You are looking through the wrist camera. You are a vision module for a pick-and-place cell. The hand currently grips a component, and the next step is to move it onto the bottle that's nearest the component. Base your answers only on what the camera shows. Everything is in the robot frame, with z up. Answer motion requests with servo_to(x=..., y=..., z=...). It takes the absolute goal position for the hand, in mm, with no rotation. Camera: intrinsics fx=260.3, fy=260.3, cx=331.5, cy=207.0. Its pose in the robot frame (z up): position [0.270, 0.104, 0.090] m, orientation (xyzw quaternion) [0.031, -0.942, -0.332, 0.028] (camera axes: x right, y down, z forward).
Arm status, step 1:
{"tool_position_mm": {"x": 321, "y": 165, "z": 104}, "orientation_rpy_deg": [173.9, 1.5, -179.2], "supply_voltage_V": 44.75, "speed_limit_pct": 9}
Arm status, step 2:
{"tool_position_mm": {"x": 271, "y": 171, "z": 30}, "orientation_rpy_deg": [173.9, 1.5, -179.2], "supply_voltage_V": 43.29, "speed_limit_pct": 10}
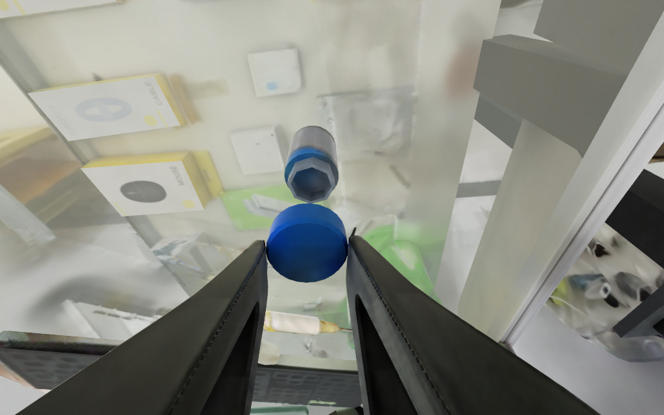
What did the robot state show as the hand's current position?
{"x": 271, "y": 171, "z": 30}
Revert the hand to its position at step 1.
servo_to(x=321, y=165, z=104)
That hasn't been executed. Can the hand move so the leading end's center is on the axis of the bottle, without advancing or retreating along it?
servo_to(x=271, y=171, z=30)
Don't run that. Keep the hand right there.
servo_to(x=271, y=171, z=30)
